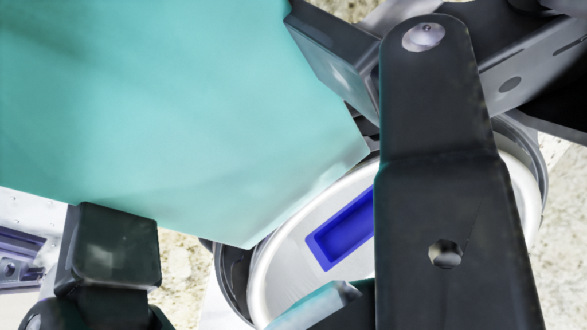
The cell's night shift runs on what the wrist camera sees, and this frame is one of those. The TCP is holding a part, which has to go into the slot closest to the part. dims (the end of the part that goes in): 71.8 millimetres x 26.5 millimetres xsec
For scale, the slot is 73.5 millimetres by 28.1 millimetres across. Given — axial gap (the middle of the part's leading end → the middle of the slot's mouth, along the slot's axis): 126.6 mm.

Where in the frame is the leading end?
(295, 183)
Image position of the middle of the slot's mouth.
(355, 223)
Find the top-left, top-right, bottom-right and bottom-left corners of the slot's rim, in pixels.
(312, 236), (378, 183), (401, 209), (330, 263)
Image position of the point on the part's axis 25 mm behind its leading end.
(268, 162)
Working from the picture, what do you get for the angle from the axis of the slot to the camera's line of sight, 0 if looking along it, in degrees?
15°
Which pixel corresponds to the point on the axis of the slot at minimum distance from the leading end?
(302, 175)
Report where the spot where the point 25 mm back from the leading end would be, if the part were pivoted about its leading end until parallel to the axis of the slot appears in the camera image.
(271, 164)
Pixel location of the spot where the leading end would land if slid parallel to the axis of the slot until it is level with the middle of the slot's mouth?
(351, 227)
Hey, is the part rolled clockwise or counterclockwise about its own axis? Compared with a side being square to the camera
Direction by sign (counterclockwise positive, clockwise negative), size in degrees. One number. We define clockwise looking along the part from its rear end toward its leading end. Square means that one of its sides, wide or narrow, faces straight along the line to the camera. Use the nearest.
-16
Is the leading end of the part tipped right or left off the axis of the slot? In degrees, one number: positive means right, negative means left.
3
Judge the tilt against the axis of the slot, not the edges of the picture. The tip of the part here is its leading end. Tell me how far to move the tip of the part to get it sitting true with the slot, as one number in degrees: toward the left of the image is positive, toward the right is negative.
3°
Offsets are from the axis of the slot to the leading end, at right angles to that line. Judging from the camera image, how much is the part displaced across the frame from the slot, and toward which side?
4 mm toward the left
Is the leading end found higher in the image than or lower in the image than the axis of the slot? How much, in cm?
lower, 0.3 cm
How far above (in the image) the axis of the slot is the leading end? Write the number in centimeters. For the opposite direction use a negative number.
-0.3
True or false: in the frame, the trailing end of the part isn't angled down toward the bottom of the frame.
True
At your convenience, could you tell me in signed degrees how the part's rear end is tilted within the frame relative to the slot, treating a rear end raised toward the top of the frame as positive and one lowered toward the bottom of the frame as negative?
+3°
